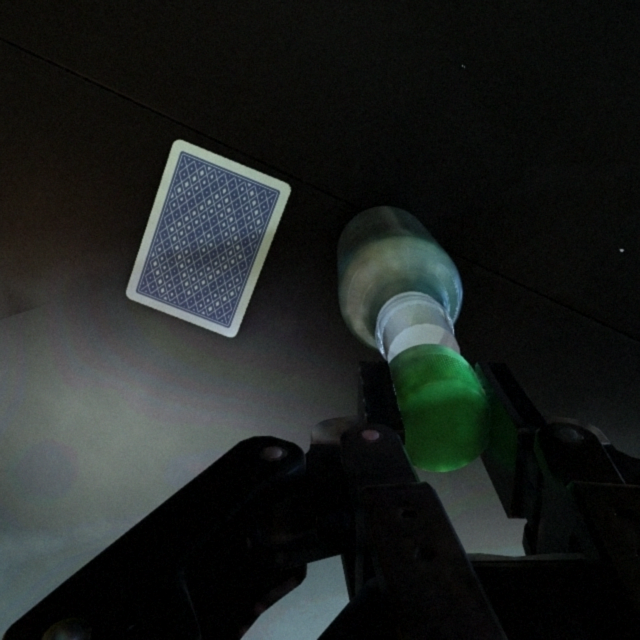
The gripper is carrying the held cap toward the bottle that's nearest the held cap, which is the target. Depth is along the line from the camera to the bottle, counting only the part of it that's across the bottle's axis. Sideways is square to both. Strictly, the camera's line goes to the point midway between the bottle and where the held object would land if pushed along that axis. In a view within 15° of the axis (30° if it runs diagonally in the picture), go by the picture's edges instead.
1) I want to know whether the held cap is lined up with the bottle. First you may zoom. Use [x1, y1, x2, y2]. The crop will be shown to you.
[340, 260, 530, 450]
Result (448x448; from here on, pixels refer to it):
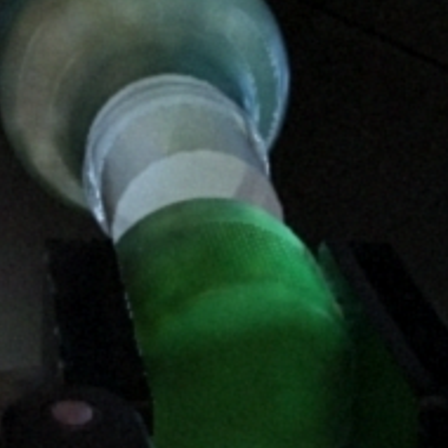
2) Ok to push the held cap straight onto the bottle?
Not yet. Swing the held cap's back end 3° to the near side, pivoting on its leading end. Shift the held cap 0.0019 m right and 0.0024 m to the near side. Then guide it straight on.
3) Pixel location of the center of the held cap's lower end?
[204, 299]
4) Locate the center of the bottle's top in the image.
[197, 231]
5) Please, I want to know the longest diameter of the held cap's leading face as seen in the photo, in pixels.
223
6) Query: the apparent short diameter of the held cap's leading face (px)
198
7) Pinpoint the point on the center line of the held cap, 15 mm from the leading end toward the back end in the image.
[227, 360]
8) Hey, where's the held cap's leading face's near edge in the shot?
[169, 202]
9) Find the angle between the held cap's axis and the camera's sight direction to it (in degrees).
27
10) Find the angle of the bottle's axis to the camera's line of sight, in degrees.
22
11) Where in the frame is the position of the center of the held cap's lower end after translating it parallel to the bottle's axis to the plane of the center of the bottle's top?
[188, 254]
